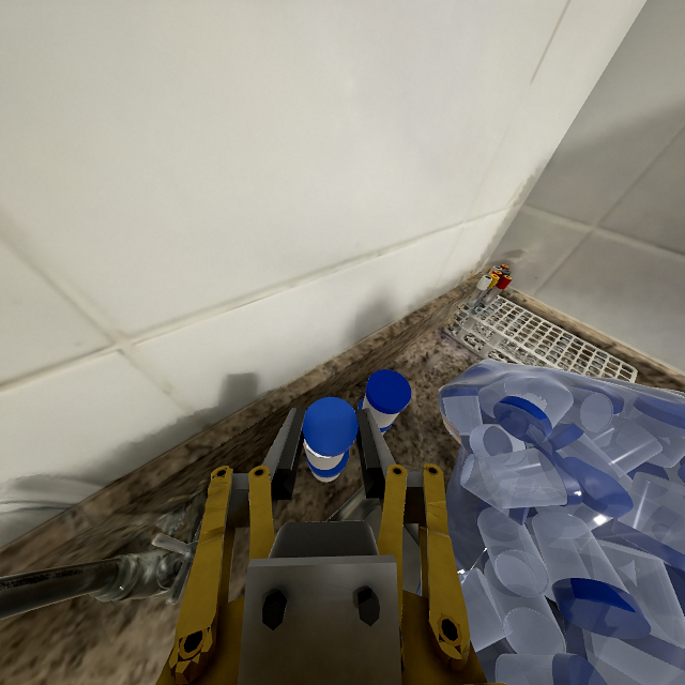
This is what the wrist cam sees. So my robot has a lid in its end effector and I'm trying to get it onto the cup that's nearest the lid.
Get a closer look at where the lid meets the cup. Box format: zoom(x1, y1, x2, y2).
zoom(280, 380, 390, 490)
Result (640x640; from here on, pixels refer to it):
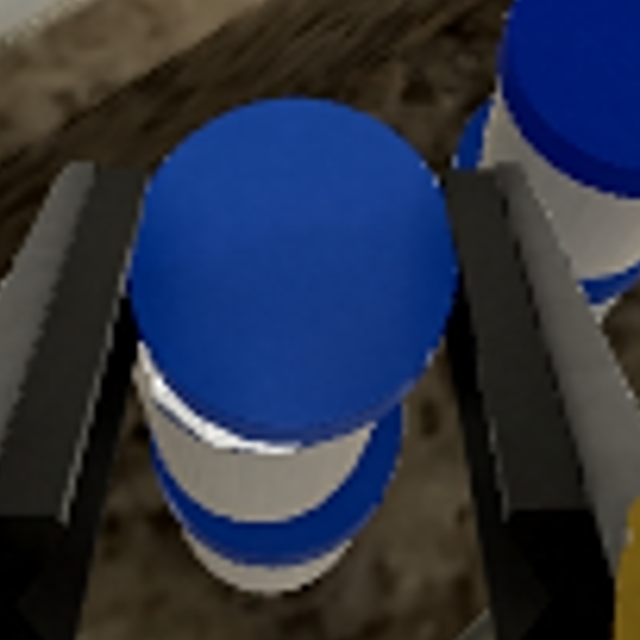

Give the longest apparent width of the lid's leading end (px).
324 px

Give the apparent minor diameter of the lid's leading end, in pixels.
316 px

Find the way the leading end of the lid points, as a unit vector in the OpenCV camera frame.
[-0.05, 0.61, 0.79]

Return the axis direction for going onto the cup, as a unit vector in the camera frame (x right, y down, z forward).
[-0.07, 0.65, 0.75]

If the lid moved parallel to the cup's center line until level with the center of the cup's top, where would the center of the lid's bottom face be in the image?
[291, 295]

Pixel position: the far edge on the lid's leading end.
[303, 123]

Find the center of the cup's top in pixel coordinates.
[267, 298]

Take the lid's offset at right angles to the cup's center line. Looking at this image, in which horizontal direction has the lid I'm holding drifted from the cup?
To the right.

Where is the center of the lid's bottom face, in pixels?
[293, 272]

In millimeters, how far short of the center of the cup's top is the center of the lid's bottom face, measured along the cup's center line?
Can't tell exactly from this far: about 0 to 18 mm. A closer look would settle it.

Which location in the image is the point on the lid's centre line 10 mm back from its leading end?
[293, 249]

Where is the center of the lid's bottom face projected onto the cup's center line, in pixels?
[268, 275]

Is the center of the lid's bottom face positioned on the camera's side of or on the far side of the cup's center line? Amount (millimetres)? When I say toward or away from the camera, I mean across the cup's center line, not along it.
far side, 1 mm

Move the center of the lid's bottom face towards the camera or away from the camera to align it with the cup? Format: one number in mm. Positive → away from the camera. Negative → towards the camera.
-1

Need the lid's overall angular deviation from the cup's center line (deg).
3°
